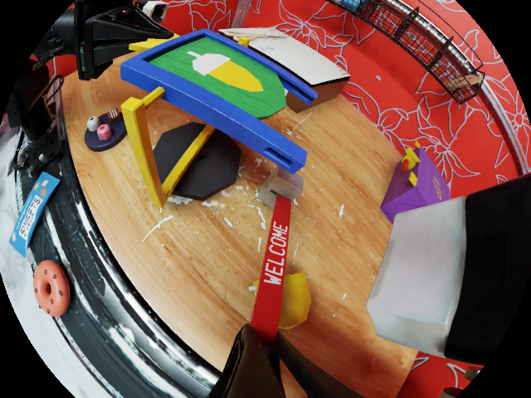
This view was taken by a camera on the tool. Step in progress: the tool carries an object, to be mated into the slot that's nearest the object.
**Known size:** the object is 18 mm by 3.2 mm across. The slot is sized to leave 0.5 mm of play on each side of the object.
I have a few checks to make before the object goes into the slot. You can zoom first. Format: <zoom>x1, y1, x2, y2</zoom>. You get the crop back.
<zoom>240, 170, 340, 270</zoom>
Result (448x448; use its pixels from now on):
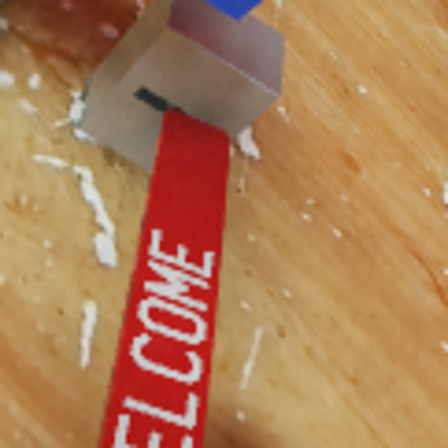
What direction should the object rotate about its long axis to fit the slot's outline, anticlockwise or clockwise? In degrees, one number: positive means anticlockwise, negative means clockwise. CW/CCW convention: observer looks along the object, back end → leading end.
-11
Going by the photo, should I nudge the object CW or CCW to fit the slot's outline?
Nudge it 11° CW.
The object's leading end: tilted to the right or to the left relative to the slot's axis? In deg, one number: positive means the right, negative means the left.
-1
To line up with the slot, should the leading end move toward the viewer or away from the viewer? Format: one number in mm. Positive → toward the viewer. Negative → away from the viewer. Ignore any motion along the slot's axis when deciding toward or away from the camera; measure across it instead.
-1.3
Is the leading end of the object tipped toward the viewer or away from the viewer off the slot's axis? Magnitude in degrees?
7° away
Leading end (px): (197, 121)
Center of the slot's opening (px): (168, 109)
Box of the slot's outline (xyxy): [133, 85, 202, 131]
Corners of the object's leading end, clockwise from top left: (168, 105), (229, 130), (225, 136), (165, 111)
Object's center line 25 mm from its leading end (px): (189, 184)
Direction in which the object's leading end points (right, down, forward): [0.15, -0.58, 0.80]
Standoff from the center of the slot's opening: 3.7 mm
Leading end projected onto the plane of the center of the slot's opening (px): (199, 111)
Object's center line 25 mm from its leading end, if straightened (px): (184, 192)
